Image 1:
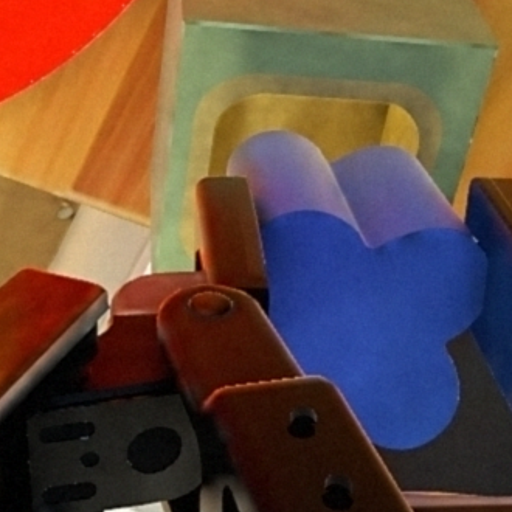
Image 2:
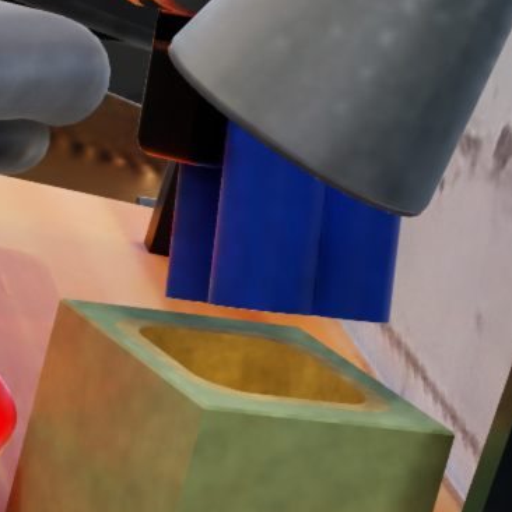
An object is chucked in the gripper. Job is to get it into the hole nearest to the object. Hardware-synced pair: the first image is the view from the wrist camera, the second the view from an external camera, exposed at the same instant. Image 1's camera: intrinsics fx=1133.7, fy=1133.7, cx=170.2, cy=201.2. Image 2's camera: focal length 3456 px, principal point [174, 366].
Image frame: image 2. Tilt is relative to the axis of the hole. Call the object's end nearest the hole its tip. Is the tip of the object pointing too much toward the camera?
Yes
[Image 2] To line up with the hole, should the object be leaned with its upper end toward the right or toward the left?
Its upper end should be leaned toward the right.
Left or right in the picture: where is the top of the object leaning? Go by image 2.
Left
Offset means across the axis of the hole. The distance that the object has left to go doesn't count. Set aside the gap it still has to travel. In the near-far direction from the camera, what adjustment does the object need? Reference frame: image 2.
Move it farther from the camera.
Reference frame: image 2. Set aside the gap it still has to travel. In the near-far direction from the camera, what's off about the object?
It's too near the camera.
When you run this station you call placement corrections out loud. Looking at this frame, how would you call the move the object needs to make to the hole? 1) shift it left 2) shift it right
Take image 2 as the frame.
1
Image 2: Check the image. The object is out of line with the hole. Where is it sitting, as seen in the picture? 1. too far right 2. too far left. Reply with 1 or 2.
1
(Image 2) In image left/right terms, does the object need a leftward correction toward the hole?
Yes
